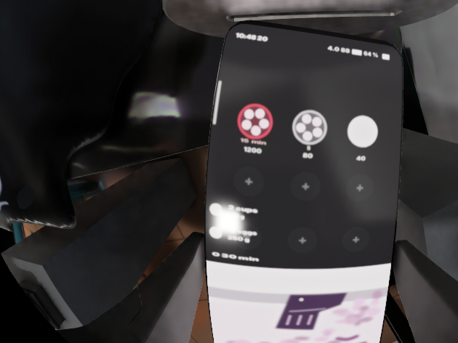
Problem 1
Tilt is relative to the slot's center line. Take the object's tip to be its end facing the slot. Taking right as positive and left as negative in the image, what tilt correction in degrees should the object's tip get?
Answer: -9°

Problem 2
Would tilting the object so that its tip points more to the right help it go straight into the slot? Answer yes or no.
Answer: no

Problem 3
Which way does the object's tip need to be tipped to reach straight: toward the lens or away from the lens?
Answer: Toward the lens, by 13°.

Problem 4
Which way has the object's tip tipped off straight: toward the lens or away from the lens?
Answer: Away from the lens, by 13°.

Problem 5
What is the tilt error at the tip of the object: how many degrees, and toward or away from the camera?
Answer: 13° away from the camera
